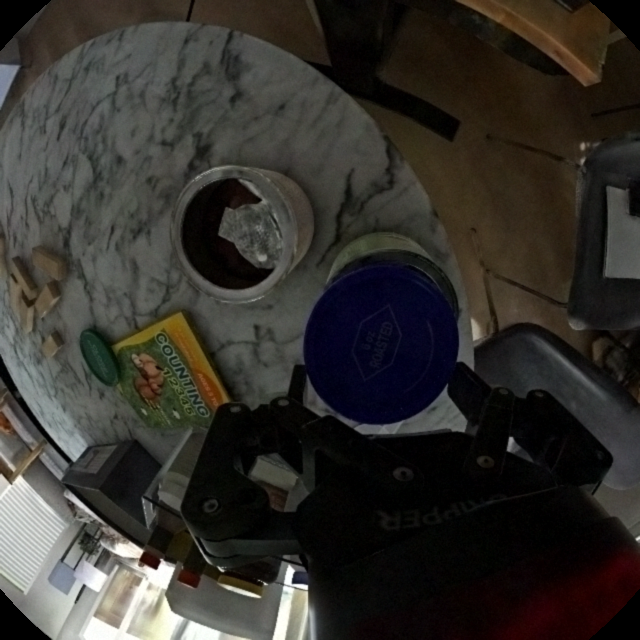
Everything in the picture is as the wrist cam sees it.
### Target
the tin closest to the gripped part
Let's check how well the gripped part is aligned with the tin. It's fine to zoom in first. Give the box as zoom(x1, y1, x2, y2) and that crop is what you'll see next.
zoom(200, 200, 510, 510)
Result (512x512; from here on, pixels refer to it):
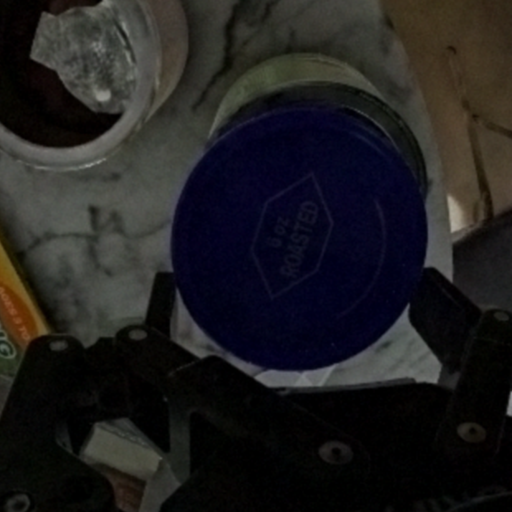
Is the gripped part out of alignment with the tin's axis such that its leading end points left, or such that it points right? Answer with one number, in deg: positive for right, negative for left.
-15
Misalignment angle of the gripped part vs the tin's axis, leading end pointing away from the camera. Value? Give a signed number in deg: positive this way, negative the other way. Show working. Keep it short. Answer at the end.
Leading end at (303, 242)
10 mm back along its center line: (311, 247)
If it were straight, that would be at (305, 258)
The difference has a component of 8.6 px towards the camera
At about 2.74 px/mm, that's 8.6 / 2.74 = 3.1 mm
Its tail end leans asin(3.1 / 10) = 18° that way, so its leading end points away from the camera
Answer: +18
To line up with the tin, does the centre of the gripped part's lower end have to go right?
yes
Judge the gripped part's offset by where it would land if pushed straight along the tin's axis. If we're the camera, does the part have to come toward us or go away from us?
toward us
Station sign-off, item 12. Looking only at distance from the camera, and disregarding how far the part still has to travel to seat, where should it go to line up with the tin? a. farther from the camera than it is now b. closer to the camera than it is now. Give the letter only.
b
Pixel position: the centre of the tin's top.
(312, 199)
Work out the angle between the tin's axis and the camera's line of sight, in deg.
26
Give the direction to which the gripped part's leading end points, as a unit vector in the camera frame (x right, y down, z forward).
[-0.04, -0.07, 1.00]
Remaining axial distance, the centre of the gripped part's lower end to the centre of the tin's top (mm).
18.0 mm
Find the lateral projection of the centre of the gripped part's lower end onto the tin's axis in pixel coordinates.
(316, 223)
